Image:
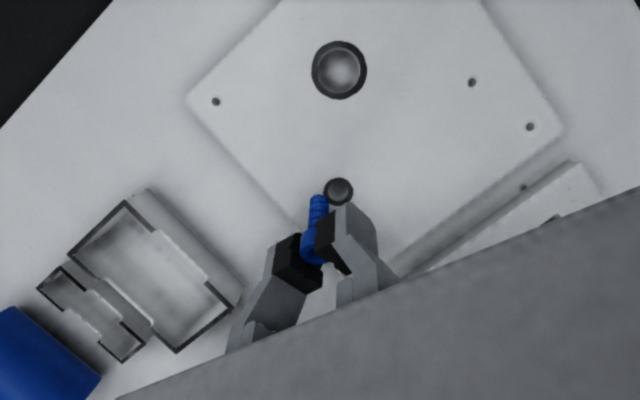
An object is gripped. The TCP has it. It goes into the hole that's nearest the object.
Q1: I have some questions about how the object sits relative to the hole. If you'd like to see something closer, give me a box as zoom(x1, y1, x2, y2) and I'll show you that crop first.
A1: zoom(260, 150, 370, 260)
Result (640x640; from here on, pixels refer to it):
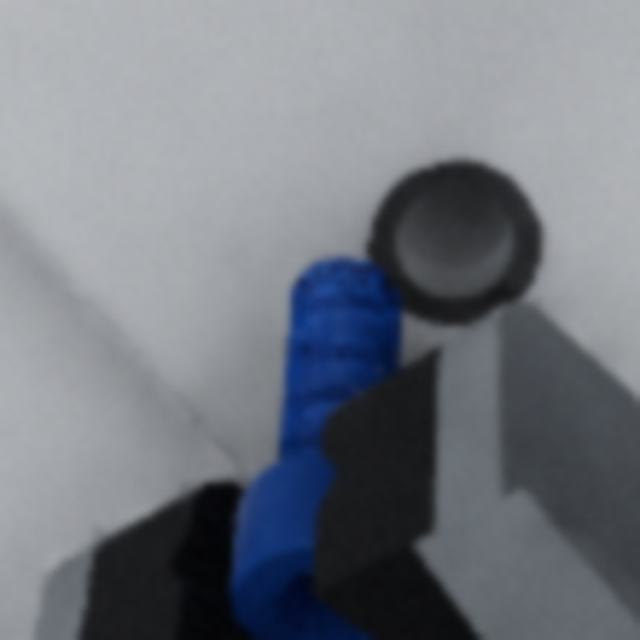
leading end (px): (346, 297)
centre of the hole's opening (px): (454, 244)
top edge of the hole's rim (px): (455, 185)
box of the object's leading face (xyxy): [291, 257, 402, 337]
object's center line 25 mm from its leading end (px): (331, 567)
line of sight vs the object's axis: 44°
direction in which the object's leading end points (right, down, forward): [0.04, -0.69, 0.72]
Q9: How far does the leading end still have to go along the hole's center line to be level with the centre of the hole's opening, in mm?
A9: Hard to tell from nearly end-on: about 0 to 16 mm. A look from the side would settle it.
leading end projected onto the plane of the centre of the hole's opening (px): (348, 283)
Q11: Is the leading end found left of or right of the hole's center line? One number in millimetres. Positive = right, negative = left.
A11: -7.9
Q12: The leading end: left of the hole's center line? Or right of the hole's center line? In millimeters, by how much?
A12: left, 7.9 mm
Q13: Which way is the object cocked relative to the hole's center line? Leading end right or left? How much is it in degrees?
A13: 0°
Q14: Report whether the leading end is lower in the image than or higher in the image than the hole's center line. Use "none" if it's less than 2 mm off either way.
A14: lower
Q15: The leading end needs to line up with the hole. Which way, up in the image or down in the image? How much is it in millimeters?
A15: up, 3.1 mm
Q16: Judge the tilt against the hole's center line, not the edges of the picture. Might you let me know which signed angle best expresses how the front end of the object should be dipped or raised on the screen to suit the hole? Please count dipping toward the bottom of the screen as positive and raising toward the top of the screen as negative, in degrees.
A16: +28°
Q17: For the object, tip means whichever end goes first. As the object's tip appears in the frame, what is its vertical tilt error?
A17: Tip tilted up
